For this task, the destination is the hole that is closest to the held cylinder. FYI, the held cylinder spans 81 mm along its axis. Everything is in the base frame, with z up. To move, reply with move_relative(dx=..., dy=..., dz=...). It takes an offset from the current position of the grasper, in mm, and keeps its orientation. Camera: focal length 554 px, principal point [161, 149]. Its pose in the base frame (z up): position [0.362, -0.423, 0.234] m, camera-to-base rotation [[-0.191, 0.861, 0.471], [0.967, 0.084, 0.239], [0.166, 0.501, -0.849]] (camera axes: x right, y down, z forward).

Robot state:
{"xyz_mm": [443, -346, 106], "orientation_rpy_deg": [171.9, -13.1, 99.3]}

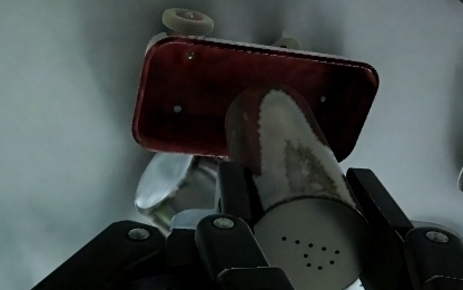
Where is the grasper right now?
[443, -346, 106]
